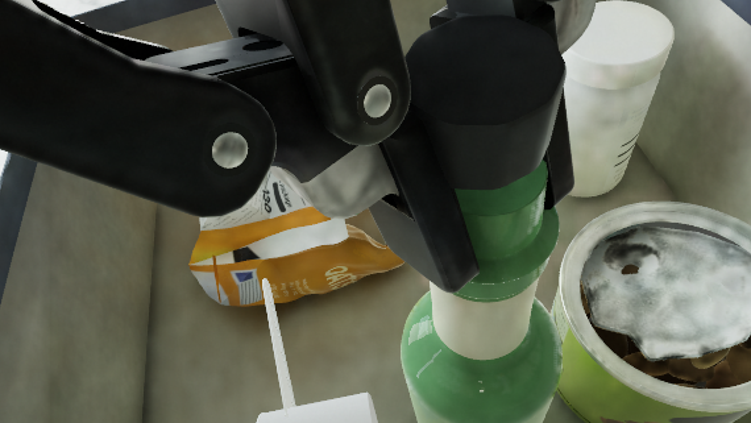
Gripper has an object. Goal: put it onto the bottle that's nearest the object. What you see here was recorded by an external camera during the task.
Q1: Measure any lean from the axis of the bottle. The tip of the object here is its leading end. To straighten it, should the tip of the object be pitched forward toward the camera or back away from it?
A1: The tip should be pitched forward toward the camera.
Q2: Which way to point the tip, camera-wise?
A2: Toward the camera.
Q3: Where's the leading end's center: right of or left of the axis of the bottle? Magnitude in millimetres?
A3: Left, 2.1 mm
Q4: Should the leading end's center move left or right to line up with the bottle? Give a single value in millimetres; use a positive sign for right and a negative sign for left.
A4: 2.1
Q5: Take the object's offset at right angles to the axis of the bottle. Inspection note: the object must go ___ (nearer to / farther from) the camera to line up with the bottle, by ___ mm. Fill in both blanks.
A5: Farther from, 0.8 mm
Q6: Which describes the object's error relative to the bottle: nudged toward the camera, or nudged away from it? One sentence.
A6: It's nudged toward the camera.
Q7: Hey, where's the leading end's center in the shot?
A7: [475, 135]
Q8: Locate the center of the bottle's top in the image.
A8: [487, 170]
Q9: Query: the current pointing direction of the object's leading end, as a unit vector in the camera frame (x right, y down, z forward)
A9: [0.16, 0.50, 0.85]
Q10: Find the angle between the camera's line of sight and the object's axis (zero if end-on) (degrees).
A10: 41°
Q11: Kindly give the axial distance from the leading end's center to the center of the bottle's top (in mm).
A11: 9.3 mm
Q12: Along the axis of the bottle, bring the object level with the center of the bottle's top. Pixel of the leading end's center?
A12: [475, 173]
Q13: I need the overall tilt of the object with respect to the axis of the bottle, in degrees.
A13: 4°
